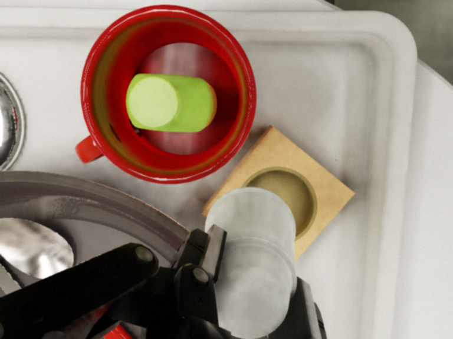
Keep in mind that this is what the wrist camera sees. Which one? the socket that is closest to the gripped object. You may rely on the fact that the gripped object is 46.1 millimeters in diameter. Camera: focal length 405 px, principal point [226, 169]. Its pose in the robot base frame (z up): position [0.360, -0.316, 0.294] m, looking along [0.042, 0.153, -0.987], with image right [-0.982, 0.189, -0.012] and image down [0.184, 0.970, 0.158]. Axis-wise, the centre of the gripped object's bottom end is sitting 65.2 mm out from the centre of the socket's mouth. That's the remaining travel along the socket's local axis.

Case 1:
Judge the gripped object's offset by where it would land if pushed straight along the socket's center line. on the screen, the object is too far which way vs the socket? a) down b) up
b
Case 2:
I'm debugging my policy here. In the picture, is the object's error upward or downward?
Upward
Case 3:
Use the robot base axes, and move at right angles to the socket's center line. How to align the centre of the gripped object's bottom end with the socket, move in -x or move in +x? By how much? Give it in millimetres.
-x, 19.5 mm
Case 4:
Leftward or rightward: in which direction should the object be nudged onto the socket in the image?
Rightward
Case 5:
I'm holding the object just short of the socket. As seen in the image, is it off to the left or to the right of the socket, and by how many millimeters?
To the left, 20.8 mm
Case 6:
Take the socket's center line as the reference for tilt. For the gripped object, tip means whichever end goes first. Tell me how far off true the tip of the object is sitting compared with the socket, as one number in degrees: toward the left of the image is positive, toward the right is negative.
-3°
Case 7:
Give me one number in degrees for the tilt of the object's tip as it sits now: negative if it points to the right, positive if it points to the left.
-3°
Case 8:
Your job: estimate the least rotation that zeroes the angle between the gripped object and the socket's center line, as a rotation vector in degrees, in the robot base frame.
[5, -4, 0]
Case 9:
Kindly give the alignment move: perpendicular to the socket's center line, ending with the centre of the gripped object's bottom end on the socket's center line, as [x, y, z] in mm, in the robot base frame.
[-19.5, 8.7, 0.0]
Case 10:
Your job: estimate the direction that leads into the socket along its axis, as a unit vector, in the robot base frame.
[0.00, 0.00, -1.00]
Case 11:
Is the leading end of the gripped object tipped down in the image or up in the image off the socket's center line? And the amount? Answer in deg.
Up, 6 degrees
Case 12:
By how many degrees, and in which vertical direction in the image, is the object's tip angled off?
6° up
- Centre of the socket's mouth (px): [276, 206]
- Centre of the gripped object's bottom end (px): [250, 229]
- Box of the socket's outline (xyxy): [239, 170, 313, 242]
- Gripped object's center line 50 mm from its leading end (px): [248, 280]
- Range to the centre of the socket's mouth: 27.6 cm
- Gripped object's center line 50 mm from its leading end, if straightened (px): [255, 267]
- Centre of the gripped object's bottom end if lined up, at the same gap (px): [290, 238]
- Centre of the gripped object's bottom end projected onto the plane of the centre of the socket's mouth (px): [245, 199]
